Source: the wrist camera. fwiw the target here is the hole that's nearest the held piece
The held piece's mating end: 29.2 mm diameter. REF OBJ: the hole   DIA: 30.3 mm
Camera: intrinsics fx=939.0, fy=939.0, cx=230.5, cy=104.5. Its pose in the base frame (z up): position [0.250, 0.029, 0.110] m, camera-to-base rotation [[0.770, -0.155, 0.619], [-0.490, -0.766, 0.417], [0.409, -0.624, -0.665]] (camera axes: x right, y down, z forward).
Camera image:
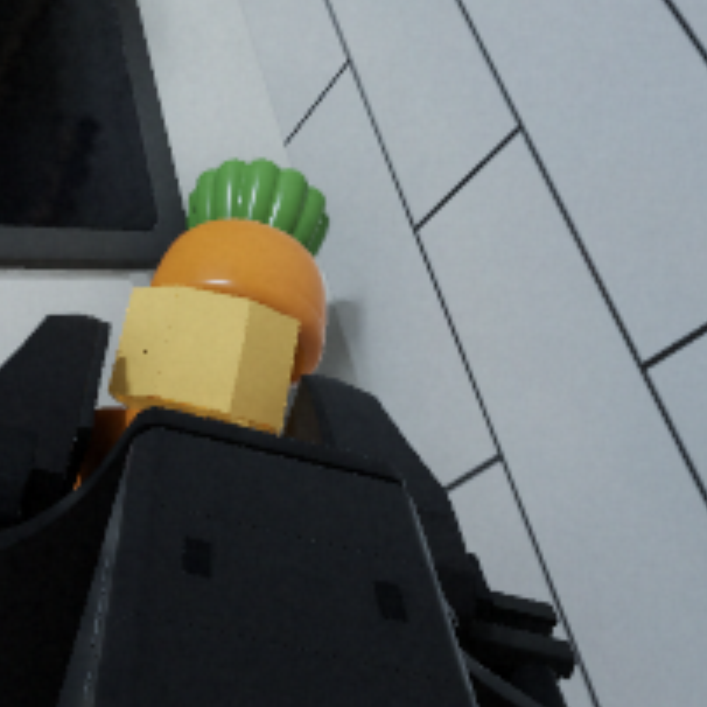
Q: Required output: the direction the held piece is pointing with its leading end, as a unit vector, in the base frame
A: [0.55, 0.75, 0.37]
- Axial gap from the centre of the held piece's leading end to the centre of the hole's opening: 6.2 mm
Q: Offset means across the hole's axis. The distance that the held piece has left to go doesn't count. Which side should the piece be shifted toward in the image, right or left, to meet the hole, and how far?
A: Right, 3.6 mm
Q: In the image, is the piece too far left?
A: Yes
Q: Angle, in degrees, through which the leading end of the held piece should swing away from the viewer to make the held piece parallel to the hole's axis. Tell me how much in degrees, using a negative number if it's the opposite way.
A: 22
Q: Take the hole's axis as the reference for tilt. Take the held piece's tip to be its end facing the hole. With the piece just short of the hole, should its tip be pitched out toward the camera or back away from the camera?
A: Back away from the camera
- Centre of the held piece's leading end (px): [216, 312]
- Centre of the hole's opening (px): [227, 348]
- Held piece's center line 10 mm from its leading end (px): [204, 369]
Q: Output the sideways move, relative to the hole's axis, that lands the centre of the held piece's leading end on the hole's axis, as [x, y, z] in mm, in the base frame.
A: [7.1, -6.3, -19.0]
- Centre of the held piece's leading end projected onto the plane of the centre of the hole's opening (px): [223, 283]
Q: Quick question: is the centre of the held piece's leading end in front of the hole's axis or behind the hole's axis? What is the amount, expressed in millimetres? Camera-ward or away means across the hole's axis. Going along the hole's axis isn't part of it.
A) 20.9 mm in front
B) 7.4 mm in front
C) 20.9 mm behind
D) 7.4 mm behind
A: A
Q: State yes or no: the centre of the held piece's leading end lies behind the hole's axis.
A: No
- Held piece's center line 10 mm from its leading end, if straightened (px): [204, 361]
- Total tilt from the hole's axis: 22°
